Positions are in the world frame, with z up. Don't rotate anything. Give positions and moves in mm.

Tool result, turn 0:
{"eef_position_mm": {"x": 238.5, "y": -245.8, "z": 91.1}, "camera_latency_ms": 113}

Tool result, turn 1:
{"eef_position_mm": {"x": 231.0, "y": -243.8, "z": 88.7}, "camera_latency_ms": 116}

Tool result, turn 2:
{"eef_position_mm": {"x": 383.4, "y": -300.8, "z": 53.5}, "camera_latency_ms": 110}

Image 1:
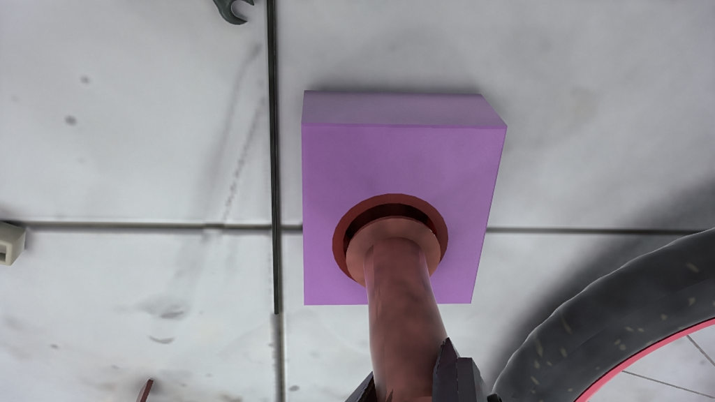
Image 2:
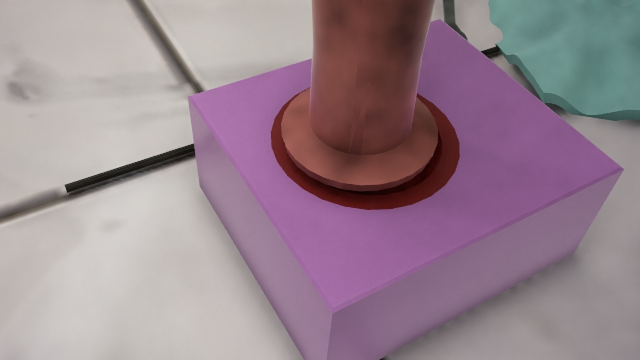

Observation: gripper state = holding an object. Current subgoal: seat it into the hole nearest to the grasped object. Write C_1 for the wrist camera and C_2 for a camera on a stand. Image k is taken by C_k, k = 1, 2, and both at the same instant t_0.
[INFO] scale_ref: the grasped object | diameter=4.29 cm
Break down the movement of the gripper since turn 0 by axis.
{"x": 144.9, "y": -55.0, "z": -37.6}
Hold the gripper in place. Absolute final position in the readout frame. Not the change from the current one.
{"x": 383.4, "y": -300.8, "z": 53.5}
